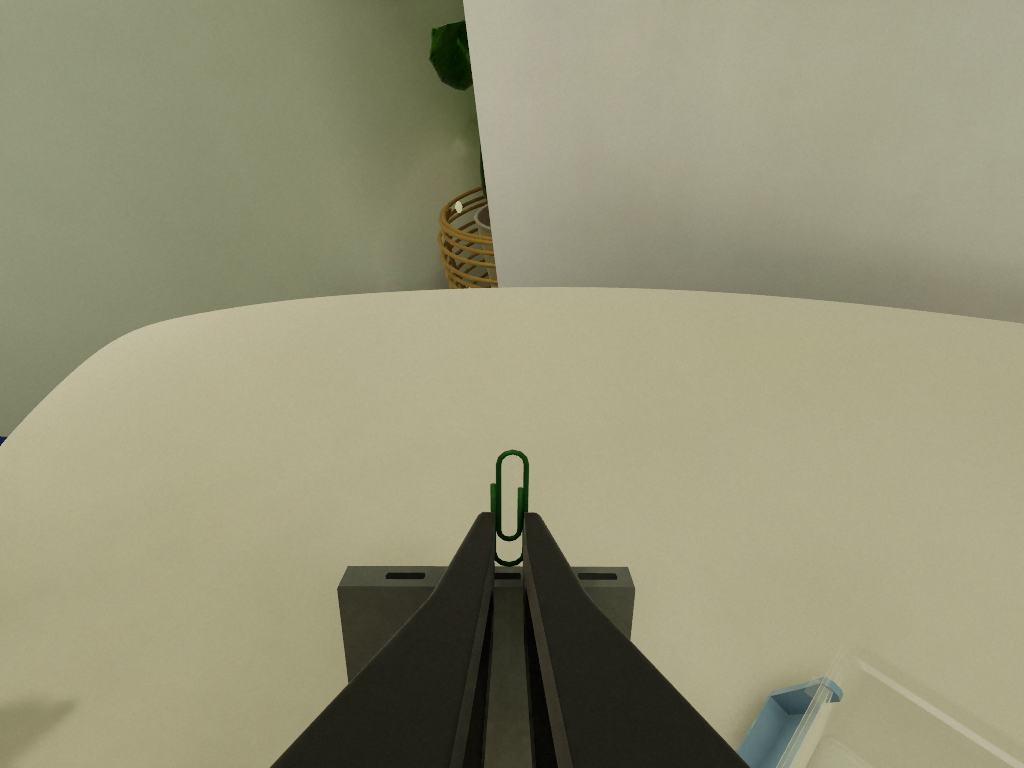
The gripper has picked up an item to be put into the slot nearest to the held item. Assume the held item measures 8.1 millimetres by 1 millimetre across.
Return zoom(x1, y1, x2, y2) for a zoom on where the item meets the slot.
zoom(400, 400, 640, 640)
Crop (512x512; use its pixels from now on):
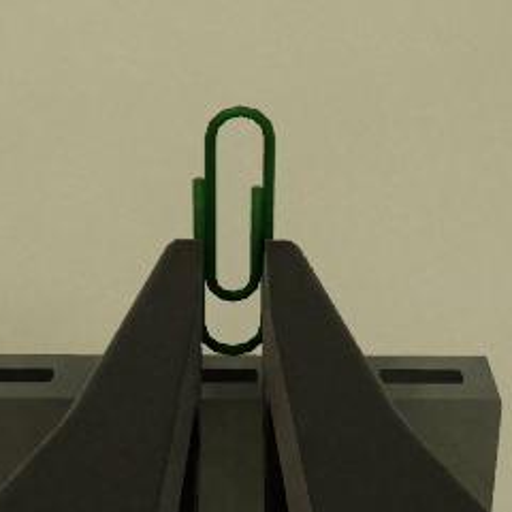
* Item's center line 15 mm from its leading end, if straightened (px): (233, 229)
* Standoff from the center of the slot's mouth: 5.7 mm
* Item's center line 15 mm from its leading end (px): (233, 233)
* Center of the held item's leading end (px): (232, 355)

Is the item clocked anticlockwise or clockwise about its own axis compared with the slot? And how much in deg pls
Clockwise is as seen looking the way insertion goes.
1 degree anticlockwise
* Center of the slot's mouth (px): (216, 375)
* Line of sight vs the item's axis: 50 degrees

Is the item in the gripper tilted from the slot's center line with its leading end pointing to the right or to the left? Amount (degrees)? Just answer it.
0 degrees
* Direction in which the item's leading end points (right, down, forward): [-0.01, 0.94, 0.34]

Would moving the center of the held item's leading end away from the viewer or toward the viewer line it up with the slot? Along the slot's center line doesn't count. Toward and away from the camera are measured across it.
Away

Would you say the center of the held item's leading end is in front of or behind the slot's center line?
In front
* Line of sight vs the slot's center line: 51 degrees

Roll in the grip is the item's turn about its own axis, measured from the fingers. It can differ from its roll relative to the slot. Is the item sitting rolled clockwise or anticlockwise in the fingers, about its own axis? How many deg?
1 degree anticlockwise
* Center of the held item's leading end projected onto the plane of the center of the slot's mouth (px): (232, 399)

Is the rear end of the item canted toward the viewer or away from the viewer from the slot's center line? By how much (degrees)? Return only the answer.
2 degrees toward

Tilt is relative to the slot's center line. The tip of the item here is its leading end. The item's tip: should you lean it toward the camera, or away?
toward

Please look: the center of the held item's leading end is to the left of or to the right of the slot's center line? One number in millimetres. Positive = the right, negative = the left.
1.7
